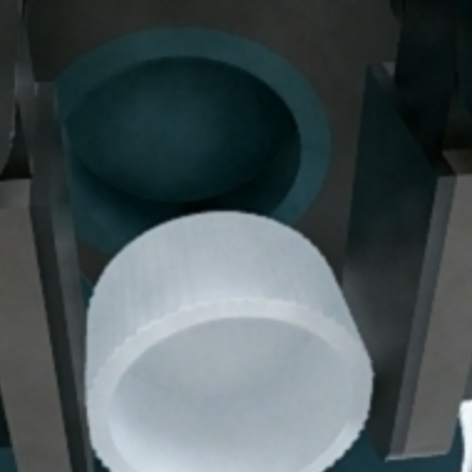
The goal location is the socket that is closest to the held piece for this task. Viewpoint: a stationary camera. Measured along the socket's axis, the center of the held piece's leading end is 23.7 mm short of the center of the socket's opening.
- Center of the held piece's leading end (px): [212, 308]
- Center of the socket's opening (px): [181, 160]
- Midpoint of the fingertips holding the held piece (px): [227, 373]
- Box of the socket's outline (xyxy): [58, 56, 301, 247]
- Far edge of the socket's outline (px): [187, 247]
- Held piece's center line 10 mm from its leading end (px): [223, 364]
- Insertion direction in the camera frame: [-0.07, -0.69, 0.72]
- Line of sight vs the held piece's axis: 40°
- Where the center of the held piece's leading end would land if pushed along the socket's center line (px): [203, 184]
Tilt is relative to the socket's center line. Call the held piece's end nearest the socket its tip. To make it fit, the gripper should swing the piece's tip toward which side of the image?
Right
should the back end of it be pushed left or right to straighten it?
left
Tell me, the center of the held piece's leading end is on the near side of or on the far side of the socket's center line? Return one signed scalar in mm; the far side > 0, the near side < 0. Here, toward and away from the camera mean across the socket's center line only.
+4.6
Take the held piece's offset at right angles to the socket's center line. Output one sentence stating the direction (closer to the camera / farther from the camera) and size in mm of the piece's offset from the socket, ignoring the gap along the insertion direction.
The piece is 4.6 mm farther from the camera.
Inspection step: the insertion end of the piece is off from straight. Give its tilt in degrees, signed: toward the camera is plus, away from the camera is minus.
-9°
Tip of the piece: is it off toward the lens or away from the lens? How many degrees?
Away from the lens, 9°
